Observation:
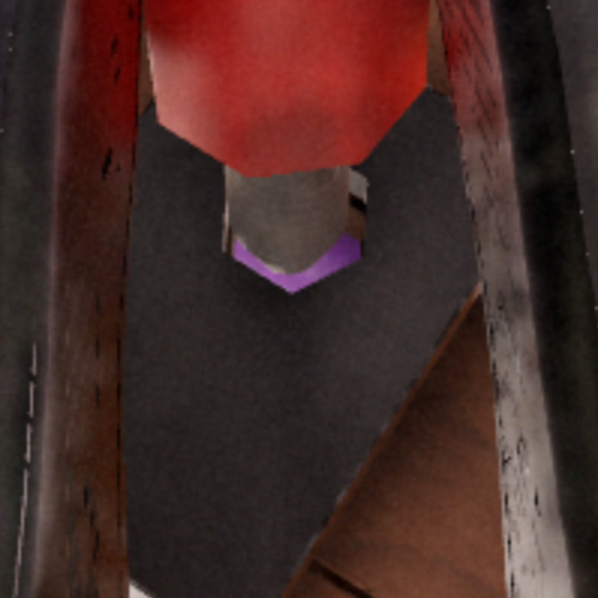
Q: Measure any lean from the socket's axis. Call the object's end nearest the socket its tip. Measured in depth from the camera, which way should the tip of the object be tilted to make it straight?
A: Away from the camera
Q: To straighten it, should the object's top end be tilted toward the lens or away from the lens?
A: Toward the lens, 13 degrees.
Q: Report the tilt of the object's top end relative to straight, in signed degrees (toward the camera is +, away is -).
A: -13°
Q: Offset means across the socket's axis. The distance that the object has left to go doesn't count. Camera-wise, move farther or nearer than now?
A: Farther
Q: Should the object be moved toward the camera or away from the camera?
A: away from the camera
